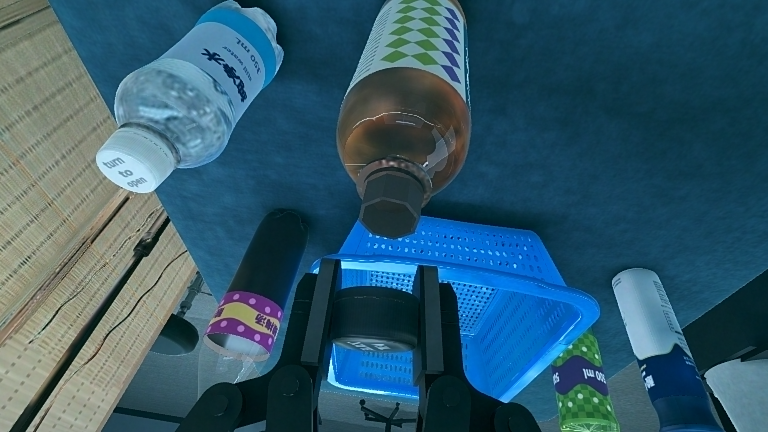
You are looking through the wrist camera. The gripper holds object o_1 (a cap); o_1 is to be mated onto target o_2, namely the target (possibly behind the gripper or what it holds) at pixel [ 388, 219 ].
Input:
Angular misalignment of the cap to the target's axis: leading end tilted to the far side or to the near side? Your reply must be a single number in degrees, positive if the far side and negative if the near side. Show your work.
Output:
If it were straight, the cap would be seen about 60° from end-on
It's seen about 75° from end-on
Its rear end leans 75 - 60 = 15° to the far side, so its leading end points to the near side
Final answer: -15
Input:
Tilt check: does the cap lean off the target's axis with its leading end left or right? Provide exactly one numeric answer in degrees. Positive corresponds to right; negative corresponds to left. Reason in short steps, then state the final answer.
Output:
Leading end at (376, 298)
10 mm back along its center line: (374, 327)
If it were straight, that would be at (372, 324)
The difference has a component of 2.6 px right
At about 2.94 px/mm, that's 2.6 / 2.94 = 0.9 mm
Its rear end leans asin(0.9 / 10) = 5° that way, so its leading end points left
Final answer: -5
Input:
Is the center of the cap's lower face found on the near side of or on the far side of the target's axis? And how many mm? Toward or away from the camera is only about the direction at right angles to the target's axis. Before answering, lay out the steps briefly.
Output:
Leading end at (376, 298), target at (388, 219)
Gap along the axis ≈ 29.6 mm
Pushed straight on, it lands at (387, 234)
Its miss has a component of 15.3 px to the far side
Scale that way ≈ 1.63 px/mm
Offset = 15.3 / 1.63 = 9.4 mm
Final answer: Far side, 9.4 mm
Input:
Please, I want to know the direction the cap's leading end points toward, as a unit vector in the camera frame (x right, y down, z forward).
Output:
[0.07, -0.88, 0.47]
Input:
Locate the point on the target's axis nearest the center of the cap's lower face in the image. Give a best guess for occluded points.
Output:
(377, 284)
